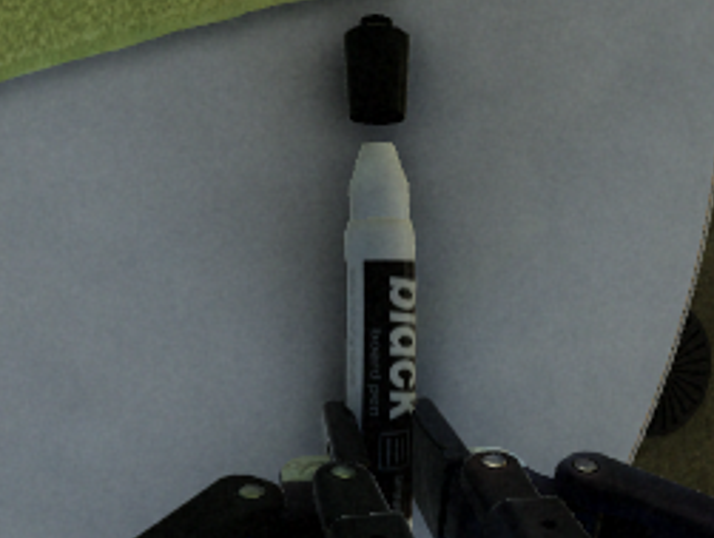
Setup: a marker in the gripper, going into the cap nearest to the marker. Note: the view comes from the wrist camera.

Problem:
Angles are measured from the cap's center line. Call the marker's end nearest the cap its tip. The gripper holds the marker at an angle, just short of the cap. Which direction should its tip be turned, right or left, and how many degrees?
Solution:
Right, 2.0 degrees

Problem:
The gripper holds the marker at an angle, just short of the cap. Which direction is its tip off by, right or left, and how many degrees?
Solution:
Left, 2.0 degrees

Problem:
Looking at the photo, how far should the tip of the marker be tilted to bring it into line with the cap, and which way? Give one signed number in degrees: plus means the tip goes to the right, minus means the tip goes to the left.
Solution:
2.0°
